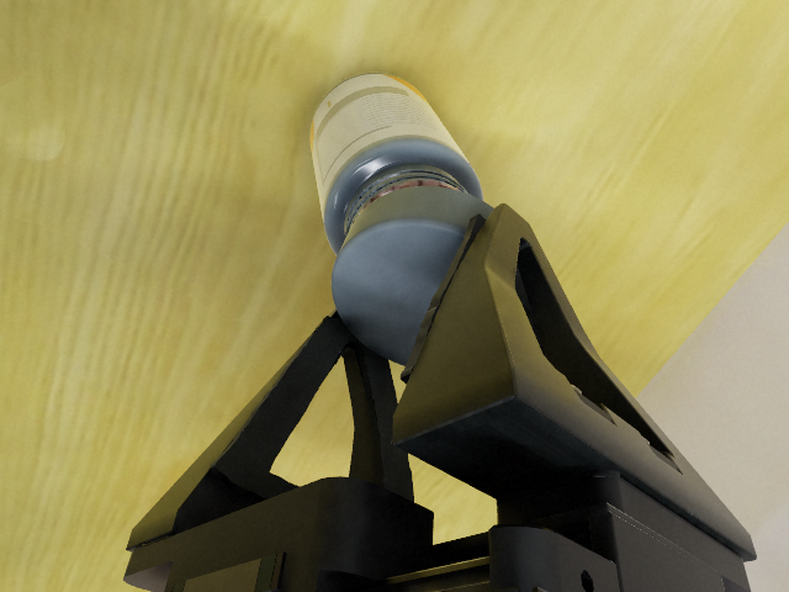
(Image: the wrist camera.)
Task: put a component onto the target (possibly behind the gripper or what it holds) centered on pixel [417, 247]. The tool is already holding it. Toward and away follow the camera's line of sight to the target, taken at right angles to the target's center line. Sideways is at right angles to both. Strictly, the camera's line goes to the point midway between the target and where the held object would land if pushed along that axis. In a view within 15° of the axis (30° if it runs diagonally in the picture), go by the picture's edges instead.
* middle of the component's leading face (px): x=435, y=267
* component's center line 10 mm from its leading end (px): x=428, y=289
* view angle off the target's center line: 32°
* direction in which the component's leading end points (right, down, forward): [0.23, -0.63, 0.74]
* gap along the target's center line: 11 mm
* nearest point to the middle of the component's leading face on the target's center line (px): x=425, y=267
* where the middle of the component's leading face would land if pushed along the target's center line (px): x=426, y=246
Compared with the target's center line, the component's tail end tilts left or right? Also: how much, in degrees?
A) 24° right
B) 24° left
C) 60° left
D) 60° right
B
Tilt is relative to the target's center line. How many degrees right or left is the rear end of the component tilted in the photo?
24° left.
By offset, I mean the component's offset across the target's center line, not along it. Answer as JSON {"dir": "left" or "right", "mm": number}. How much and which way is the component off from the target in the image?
{"dir": "right", "mm": 3}
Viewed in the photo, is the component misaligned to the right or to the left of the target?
Right
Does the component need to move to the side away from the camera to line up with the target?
No
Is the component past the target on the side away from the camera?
Yes
